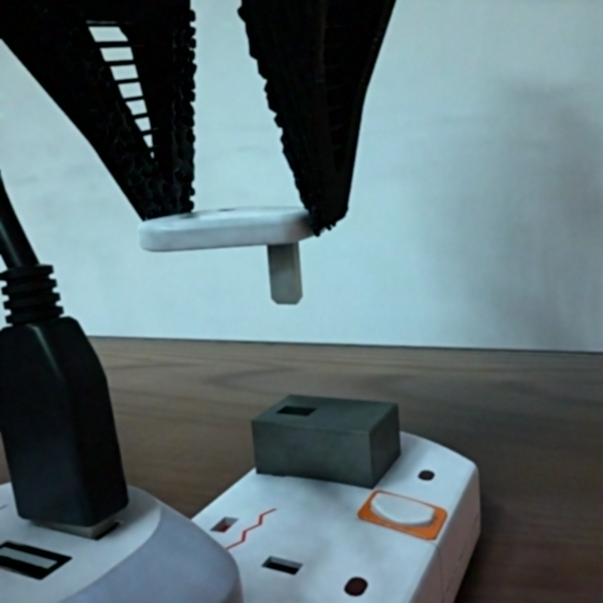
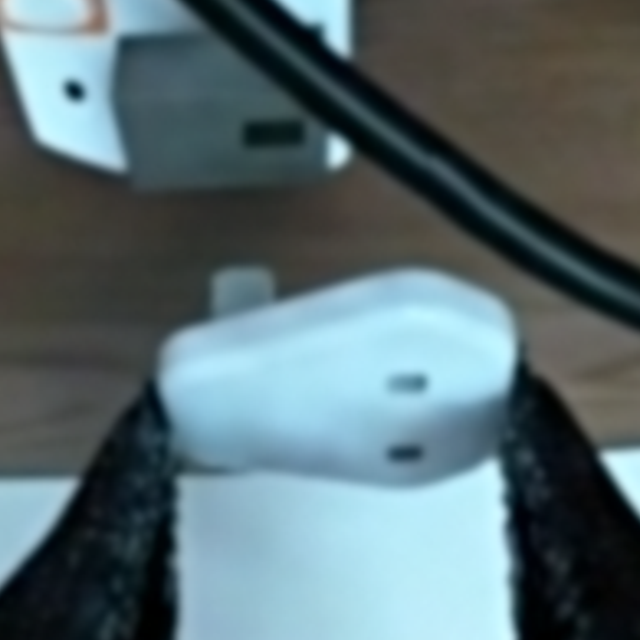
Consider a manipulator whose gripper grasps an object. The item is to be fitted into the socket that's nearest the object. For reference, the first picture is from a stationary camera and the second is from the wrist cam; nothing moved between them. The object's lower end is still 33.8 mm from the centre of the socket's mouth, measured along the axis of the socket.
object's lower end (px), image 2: [244, 272]
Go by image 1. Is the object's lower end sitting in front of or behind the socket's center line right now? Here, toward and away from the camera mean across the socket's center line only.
in front
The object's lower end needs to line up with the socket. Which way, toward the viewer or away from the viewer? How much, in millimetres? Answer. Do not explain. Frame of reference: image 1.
away, 9.1 mm
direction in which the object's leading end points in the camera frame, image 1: [0.07, 0.97, 0.22]
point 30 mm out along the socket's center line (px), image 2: [276, 279]
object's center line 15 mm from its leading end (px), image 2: [240, 360]
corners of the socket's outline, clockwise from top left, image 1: [274, 413], [285, 405], [317, 408], [307, 416]
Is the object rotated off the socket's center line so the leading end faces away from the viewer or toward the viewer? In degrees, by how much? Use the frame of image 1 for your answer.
away, 3°
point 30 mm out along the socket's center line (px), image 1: [287, 311]
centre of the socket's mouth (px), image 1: [296, 410]
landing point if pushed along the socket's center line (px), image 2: [244, 103]
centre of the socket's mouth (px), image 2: [273, 133]
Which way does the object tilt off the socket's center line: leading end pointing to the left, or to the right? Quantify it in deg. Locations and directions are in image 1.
0°
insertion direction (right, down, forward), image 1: [0.08, 0.98, 0.16]
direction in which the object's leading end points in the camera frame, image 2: [0.00, -0.82, 0.58]
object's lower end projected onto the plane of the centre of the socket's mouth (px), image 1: [297, 421]
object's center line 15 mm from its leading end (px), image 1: [283, 249]
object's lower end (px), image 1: [287, 303]
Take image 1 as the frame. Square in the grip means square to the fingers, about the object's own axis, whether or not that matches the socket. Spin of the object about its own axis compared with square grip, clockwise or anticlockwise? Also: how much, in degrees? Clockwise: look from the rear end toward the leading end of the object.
anticlockwise, 2°
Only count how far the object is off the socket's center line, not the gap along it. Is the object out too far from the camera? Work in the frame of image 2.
No
